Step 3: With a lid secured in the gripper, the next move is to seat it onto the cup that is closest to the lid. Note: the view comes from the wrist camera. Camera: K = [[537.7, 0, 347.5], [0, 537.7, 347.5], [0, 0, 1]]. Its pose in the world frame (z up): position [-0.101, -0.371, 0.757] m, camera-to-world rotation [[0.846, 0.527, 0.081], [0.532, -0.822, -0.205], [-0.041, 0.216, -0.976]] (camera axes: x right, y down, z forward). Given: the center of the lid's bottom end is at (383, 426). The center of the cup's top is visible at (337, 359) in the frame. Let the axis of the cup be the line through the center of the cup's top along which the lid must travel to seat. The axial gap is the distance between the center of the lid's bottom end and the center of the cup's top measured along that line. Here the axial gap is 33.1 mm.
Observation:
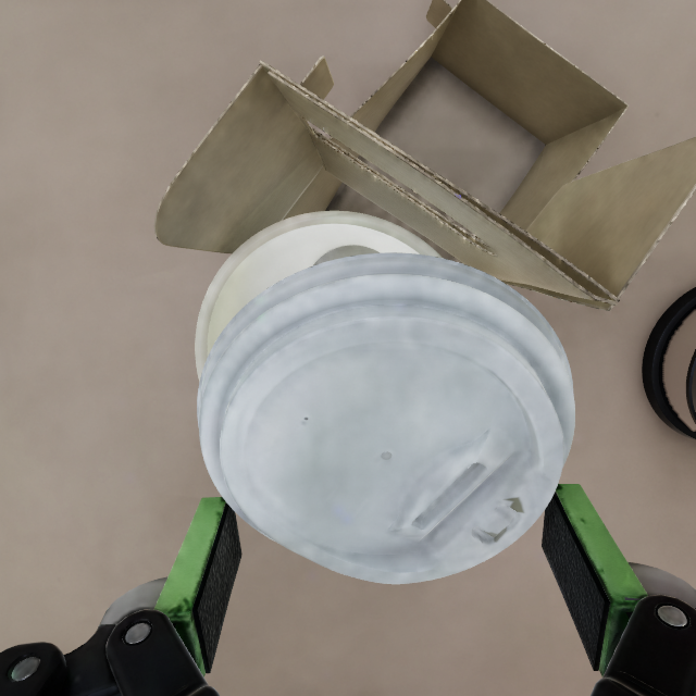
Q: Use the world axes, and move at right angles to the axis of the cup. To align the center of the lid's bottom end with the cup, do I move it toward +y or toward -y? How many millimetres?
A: 0.7 mm +y

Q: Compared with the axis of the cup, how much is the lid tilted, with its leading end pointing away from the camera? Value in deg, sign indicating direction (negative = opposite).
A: -19

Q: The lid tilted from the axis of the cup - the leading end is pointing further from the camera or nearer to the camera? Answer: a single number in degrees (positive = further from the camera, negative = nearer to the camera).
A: -19

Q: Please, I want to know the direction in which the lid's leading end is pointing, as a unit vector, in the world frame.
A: [-0.21, 0.26, -0.94]

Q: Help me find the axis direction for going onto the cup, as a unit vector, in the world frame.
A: [0.00, 0.00, -1.00]

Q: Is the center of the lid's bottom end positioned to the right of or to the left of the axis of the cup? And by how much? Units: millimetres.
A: 14.0 mm right

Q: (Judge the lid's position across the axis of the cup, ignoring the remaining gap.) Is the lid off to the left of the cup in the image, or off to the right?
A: It's off to the right.

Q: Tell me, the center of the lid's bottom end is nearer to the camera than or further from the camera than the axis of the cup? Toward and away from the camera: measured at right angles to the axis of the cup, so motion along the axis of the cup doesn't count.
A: further

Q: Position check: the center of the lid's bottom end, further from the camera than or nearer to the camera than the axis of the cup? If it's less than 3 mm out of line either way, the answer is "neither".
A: further

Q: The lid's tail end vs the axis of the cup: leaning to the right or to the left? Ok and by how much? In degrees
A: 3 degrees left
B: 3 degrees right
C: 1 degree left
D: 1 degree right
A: B

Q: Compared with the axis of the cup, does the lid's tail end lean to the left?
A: no

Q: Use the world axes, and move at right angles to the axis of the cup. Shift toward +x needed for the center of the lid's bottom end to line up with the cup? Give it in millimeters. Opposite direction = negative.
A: -16.3

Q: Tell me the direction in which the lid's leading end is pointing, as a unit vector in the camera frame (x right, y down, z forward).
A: [0.00, -0.52, 0.85]

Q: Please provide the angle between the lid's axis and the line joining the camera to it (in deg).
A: 40

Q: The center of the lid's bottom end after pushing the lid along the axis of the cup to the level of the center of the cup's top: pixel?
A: (381, 388)
